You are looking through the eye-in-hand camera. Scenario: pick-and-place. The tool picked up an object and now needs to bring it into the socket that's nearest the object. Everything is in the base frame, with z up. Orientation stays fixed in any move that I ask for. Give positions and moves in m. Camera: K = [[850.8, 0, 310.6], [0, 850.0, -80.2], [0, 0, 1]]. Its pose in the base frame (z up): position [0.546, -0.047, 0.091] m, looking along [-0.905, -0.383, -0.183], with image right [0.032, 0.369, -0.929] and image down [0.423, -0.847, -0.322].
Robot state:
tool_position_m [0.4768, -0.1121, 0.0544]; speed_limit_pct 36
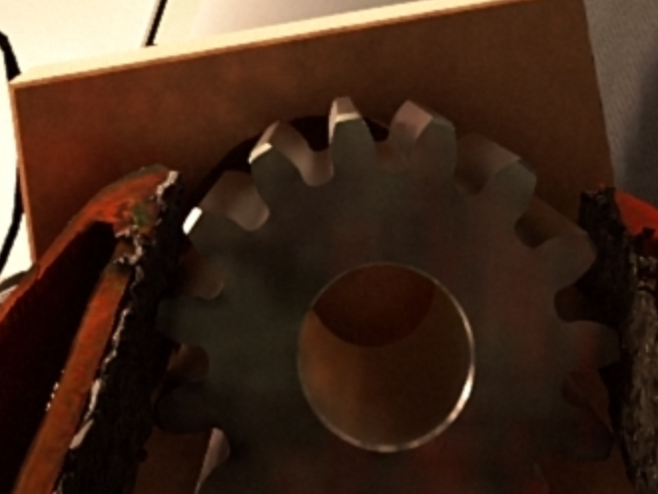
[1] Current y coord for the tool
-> -0.1121 m

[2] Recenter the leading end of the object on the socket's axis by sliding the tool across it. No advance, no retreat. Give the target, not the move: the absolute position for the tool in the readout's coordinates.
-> [0.4790, -0.1156, 0.0563]

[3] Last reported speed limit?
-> 36%
